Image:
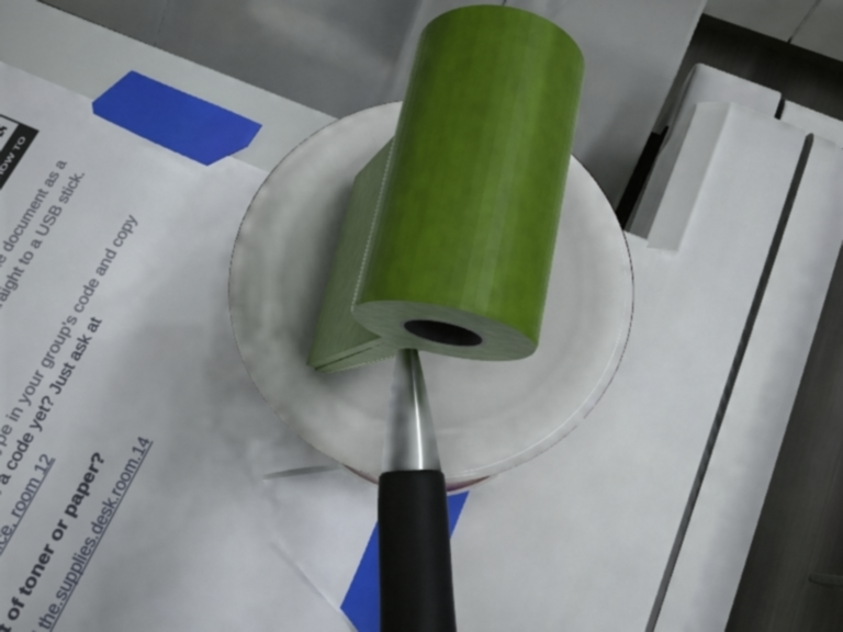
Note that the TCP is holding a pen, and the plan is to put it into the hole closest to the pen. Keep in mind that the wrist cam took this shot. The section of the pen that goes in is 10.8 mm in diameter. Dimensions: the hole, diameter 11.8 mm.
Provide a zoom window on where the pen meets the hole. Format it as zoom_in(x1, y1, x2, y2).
zoom_in(250, 302, 580, 632)
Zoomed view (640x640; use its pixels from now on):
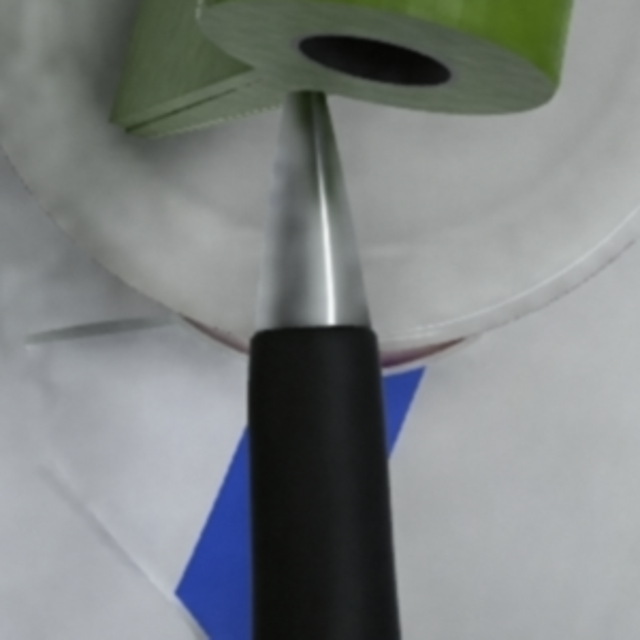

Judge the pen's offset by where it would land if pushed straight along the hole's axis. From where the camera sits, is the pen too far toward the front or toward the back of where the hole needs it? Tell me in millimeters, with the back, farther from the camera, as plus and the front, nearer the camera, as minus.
+9.3 mm

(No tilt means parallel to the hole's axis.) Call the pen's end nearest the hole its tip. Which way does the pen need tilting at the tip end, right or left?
Right

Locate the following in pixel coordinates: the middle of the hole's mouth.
(374, 61)

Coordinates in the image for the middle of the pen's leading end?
(304, 94)

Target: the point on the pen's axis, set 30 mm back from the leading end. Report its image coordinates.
(319, 477)

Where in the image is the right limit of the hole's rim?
(451, 78)

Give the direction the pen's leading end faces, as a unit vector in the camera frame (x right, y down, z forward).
[-0.04, -0.96, 0.27]

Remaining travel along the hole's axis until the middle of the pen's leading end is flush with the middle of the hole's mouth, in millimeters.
1.5 mm

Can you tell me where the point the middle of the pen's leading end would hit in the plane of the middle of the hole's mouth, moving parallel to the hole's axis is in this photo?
(308, 77)
